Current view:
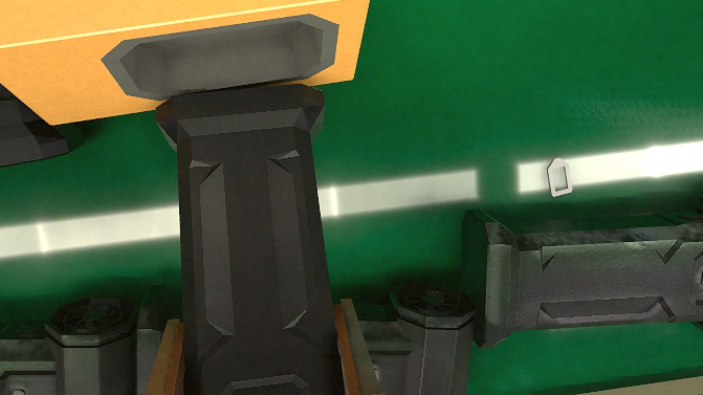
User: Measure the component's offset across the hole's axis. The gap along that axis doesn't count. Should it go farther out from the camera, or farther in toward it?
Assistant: Farther in toward the camera, 33.2 mm.

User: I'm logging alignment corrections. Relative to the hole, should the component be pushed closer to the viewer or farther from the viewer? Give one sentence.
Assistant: It should be pushed closer to the viewer.

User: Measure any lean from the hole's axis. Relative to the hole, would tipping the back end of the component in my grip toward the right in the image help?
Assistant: Yes

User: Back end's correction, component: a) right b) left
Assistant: a

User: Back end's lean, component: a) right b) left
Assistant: b

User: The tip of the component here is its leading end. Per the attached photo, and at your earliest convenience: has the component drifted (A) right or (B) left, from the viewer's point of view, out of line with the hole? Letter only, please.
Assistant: A

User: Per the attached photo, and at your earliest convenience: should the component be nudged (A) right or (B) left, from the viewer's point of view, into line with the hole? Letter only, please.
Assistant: B

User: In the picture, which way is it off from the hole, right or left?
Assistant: right

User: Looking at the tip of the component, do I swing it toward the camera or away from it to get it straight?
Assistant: Toward
